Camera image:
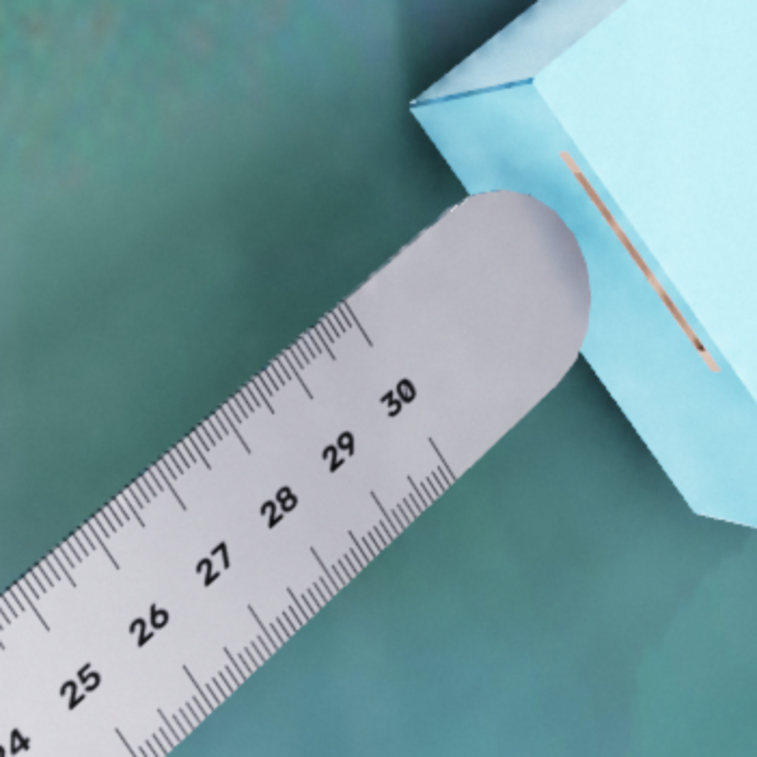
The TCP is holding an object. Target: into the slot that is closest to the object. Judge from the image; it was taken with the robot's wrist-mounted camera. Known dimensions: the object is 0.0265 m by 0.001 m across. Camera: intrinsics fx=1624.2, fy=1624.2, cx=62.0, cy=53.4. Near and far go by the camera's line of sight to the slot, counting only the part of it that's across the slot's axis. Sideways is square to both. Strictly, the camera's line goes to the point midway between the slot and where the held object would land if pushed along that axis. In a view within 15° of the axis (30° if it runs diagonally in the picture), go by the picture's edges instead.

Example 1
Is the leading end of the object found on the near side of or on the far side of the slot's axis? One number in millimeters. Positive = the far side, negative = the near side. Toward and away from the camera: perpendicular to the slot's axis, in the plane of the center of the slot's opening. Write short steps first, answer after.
Leading end at (572, 234), slot at (639, 262)
Gap along the axis ≈ 3.1 mm
Pushed straight in, it lands at (589, 219)
Its miss has a component of 7.1 px to the far side
Scale that way ≈ 3.55 px/mm
Offset = 7.1 / 3.55 = 2.0 mm
Answer: 2.0
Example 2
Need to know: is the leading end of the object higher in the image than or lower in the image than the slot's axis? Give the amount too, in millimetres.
7.8 mm higher
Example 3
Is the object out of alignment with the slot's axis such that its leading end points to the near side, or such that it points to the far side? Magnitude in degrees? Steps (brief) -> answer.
Leading end at (572, 234)
50 mm back along its center line: (290, 489)
If it were straight, that would be at (276, 488)
The difference has a component of 8.1 px to the near side
At about 1.82 px/mm, that's 8.1 / 1.82 = 4.5 mm
Its tail end leans asin(4.5 / 50) = 5° that way, so its leading end points to the far side
Answer: 5° to the far side
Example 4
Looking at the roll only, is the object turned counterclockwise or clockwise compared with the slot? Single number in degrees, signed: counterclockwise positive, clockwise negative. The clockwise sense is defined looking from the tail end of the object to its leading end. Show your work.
Across its leading end, its midline runs from (550, 197) to (594, 271)
Matched to the slot, that would run from (546, 197) to (598, 271)
So it's rolled about 7° clockwise
Answer: -7
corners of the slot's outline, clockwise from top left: (573, 173), (581, 172), (706, 350), (697, 350)
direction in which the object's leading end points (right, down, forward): [0.76, -0.55, 0.35]
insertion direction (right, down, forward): [0.78, -0.57, 0.27]
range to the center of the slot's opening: 21.5 cm
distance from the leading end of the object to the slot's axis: 8.0 mm
